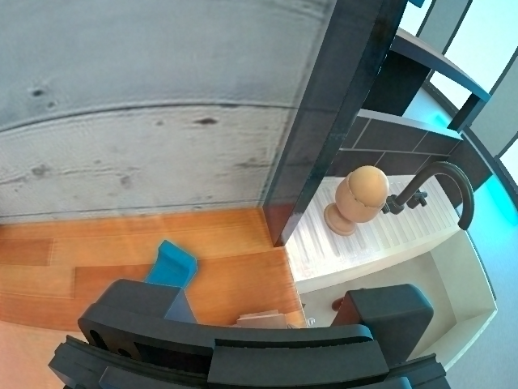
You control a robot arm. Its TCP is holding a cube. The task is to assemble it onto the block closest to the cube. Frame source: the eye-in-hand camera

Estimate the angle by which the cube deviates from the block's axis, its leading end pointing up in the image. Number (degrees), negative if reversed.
9
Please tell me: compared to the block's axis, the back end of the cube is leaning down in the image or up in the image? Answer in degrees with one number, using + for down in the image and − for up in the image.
9
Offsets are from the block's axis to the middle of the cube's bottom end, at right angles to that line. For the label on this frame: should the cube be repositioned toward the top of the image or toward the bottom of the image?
Top
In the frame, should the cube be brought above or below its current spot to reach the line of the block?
Above
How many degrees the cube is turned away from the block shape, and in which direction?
3° clockwise
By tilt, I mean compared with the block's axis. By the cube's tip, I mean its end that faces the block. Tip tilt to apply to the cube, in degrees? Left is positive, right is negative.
+13°
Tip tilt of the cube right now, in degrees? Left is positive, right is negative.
-13°
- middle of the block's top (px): [262, 330]
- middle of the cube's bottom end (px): [264, 335]
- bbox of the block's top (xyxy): [238, 309, 285, 352]
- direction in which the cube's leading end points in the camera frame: [0.03, 0.46, 0.89]
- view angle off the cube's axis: 7°
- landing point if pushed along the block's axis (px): [261, 335]
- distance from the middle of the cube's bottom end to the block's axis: 4 mm
